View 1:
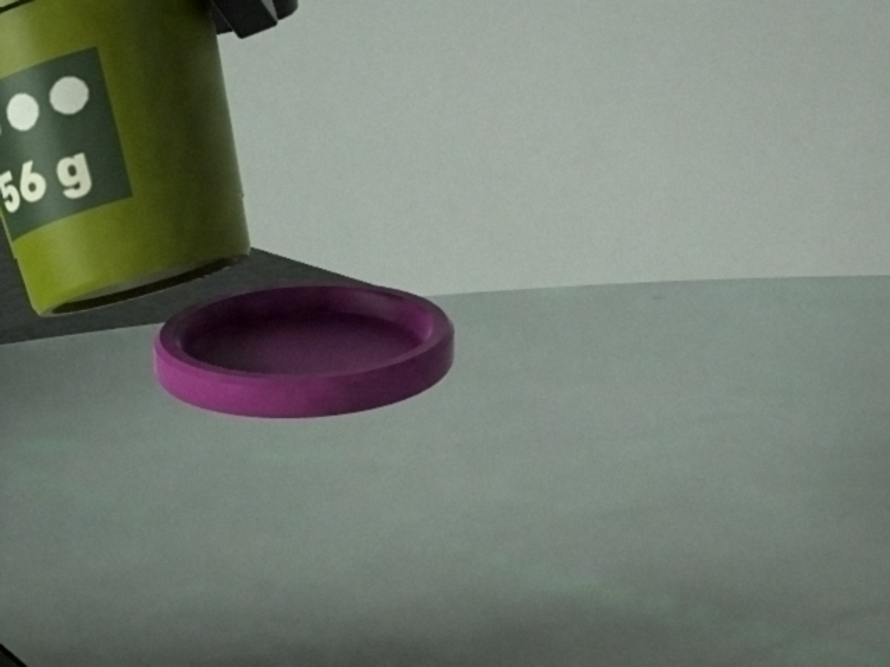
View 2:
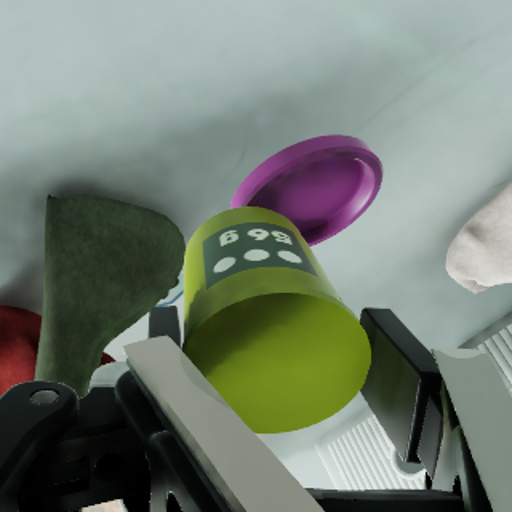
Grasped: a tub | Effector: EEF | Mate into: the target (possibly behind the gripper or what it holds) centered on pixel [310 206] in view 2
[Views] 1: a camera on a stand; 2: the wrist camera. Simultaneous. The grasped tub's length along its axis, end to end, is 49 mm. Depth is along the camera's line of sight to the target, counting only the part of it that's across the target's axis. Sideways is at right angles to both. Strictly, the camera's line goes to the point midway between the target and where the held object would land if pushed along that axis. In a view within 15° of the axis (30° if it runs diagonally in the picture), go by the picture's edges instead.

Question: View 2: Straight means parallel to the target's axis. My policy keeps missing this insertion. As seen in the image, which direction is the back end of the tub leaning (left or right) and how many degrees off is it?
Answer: Left, 5 degrees
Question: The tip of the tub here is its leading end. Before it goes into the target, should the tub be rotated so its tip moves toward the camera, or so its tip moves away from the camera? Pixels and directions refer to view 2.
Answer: It should be rotated so its tip moves toward the camera.
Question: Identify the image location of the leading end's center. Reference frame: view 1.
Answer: [144, 285]
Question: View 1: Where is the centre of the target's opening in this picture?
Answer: [304, 328]
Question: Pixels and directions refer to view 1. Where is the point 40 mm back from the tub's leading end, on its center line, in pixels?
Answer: [77, 53]
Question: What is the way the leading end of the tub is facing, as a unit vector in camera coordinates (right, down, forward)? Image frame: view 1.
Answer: [0.28, 0.96, -0.05]
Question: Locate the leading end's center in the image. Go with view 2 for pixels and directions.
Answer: [244, 257]
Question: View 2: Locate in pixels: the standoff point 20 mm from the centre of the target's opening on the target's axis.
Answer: [337, 256]
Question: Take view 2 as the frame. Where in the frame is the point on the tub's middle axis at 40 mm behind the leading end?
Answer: [261, 343]
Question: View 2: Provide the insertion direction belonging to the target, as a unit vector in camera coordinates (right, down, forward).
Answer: [-0.28, -0.79, 0.55]
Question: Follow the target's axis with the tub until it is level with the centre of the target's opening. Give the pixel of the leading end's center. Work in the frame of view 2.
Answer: [233, 232]
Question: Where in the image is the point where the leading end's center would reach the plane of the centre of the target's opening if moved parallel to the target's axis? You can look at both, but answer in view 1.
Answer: [148, 341]
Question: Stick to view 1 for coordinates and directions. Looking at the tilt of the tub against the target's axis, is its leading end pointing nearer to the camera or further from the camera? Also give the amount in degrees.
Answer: Nearer, 24°
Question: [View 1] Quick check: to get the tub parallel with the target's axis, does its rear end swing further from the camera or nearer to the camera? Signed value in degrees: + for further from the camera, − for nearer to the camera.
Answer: -24
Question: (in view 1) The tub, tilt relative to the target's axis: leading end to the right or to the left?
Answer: Right
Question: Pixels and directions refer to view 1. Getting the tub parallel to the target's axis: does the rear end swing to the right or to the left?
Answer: Right
